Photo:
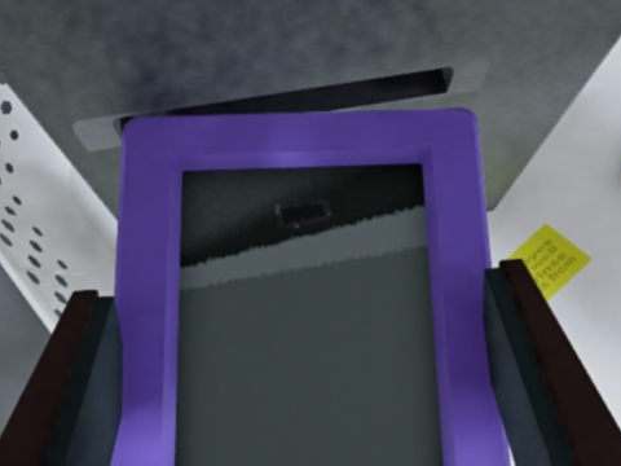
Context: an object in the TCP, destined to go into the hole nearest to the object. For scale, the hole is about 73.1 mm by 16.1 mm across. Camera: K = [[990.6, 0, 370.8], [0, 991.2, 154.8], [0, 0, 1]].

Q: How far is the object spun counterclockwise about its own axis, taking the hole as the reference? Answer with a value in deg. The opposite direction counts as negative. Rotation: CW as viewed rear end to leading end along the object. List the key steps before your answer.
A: Across its leading end, its midline runs from (128, 126) to (473, 116)
Matched to the hole, that would run from (127, 125) to (472, 117)
So it's rolled about 1° counterclockwise
Final answer: +1
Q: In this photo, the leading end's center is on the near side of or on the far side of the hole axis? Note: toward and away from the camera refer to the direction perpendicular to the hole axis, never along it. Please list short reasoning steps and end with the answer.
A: Leading end at (302, 121), hole at (286, 105)
Gap along the axis ≈ 7.7 mm
Pushed straight in, it lands at (295, 86)
Its miss has a component of 16.8 px to the near side
Scale that way ≈ 1.66 px/mm
Offset = 16.8 / 1.66 = 10.1 mm
Final answer: near side
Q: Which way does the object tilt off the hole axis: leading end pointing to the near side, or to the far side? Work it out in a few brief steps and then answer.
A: If it were straight, the object would be seen about 71° from end-on
It's seen about 66° from end-on
Its rear end leans 71 - 66 = 5° to the near side, so its leading end points to the far side
Final answer: far side
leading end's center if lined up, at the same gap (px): (292, 138)
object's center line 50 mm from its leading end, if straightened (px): (345, 367)
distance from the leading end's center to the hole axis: 10.4 mm
